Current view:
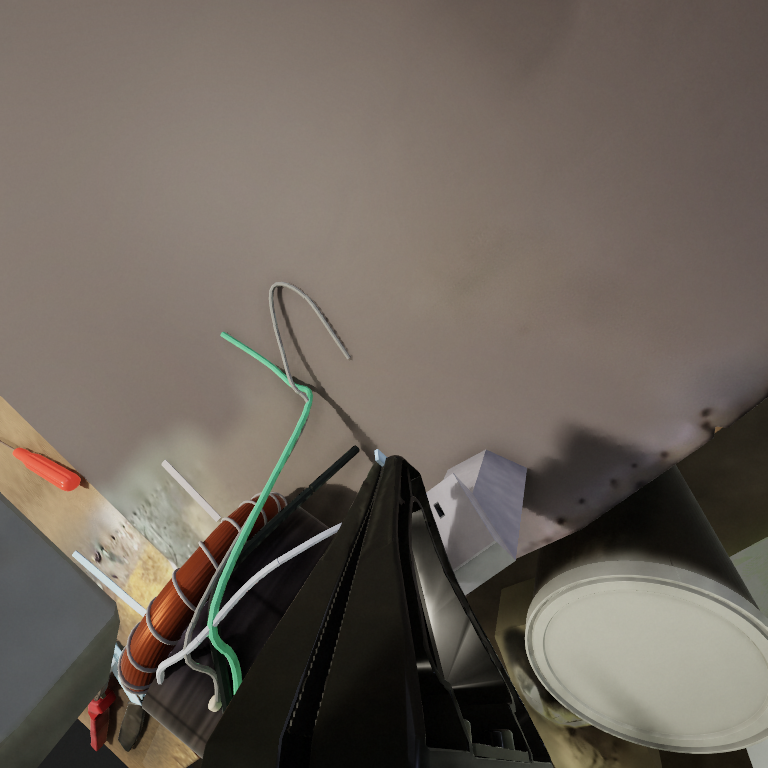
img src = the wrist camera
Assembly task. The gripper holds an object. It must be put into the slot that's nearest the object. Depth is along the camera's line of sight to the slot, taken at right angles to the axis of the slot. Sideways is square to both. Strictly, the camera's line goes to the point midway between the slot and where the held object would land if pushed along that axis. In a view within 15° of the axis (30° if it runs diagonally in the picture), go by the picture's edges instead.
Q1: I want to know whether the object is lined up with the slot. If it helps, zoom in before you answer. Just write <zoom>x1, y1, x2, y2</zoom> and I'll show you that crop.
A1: <zoom>380, 440, 480, 540</zoom>
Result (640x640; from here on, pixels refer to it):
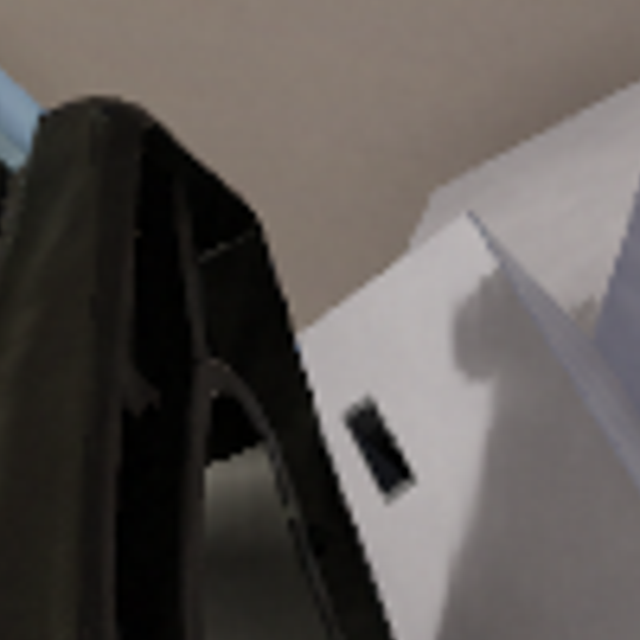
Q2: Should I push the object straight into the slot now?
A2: No. Roll the object 12.4° anticlockwise, as seen from its rear end. Then slide it straight in.
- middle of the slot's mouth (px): x=378, y=448
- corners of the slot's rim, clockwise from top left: x=346, y=421, x=372, y=402, x=411, y=475, x=384, y=495
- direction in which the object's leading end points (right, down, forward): [0.54, 0.60, 0.59]
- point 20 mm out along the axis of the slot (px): x=196, y=283
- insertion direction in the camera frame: [0.54, 0.60, 0.58]
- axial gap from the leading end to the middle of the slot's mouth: 9 mm
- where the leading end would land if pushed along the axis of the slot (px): x=377, y=456
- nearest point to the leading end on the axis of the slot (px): x=300, y=377
